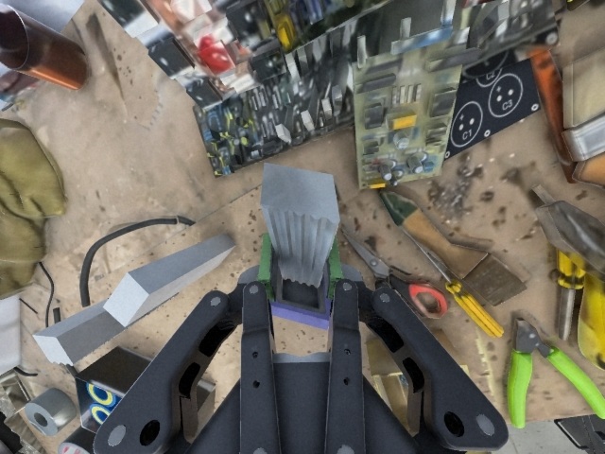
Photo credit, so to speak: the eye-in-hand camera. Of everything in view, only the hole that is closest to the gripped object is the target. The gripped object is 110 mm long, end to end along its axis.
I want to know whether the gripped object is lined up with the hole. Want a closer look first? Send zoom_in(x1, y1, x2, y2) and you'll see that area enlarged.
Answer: zoom_in(160, 90, 440, 370)
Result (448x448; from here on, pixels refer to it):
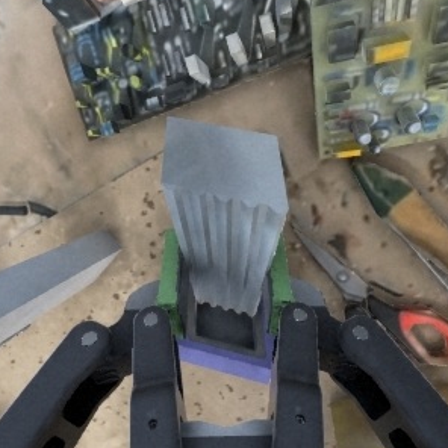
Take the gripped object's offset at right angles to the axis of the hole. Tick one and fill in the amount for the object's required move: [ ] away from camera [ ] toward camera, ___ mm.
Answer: Toward camera, 15.9 mm
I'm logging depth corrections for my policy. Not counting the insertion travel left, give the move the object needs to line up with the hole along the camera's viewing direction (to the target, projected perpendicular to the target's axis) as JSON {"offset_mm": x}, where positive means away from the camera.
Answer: {"offset_mm": -15.9}
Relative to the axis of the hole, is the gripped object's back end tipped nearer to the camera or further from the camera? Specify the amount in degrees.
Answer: 14.2° nearer
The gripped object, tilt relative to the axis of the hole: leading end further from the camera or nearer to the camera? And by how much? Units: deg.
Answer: 14.2° further
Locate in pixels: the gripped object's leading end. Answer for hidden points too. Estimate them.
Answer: (224, 285)
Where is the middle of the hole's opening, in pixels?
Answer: (224, 317)
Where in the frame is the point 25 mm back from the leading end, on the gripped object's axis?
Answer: (223, 270)
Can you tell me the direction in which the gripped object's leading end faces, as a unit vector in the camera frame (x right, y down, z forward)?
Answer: [0.00, 0.51, 0.86]
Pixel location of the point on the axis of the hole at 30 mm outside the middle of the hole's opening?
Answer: (224, 288)
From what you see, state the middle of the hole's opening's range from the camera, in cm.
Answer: 18.6 cm
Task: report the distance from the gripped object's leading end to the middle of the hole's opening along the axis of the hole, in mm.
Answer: 8.1
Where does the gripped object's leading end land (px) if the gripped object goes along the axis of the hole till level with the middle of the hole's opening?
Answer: (224, 293)
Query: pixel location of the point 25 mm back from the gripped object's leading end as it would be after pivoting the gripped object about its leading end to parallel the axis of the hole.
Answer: (224, 260)
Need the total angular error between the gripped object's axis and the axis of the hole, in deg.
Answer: 14.2
